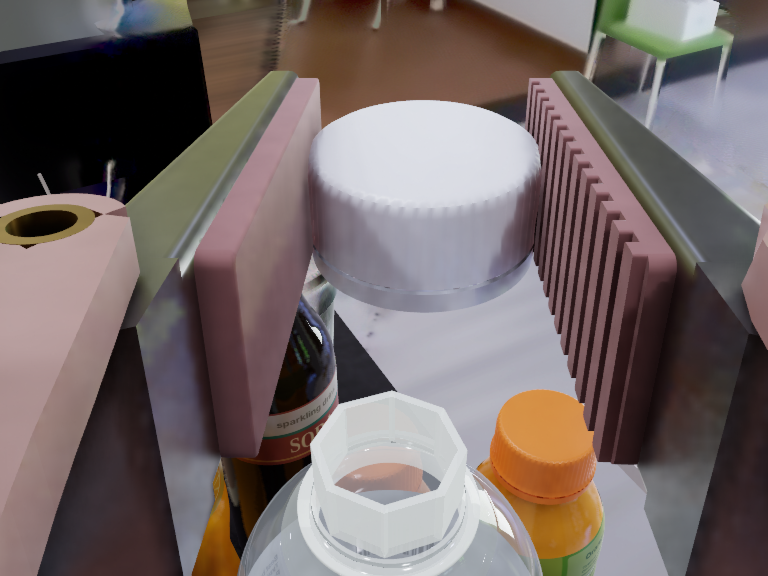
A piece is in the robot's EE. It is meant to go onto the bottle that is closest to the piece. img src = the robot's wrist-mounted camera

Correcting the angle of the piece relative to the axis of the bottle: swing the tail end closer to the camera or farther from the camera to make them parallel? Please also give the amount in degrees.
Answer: closer, 1°
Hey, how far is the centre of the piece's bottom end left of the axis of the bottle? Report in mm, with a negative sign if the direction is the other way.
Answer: -4.6
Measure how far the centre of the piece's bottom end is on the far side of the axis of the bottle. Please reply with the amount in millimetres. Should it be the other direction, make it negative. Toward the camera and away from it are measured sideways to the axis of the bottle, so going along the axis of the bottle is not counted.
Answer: 6.3
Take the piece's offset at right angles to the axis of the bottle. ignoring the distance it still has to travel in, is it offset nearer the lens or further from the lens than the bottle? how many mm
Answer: further from the lens, 6.3 mm
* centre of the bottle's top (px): (388, 447)
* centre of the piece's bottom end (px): (421, 243)
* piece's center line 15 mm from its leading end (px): (423, 144)
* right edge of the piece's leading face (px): (532, 244)
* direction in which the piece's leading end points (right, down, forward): [0.01, 0.80, 0.60]
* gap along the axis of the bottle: 35.1 mm
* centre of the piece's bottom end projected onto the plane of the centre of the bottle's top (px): (416, 417)
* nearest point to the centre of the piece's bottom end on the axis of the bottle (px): (387, 270)
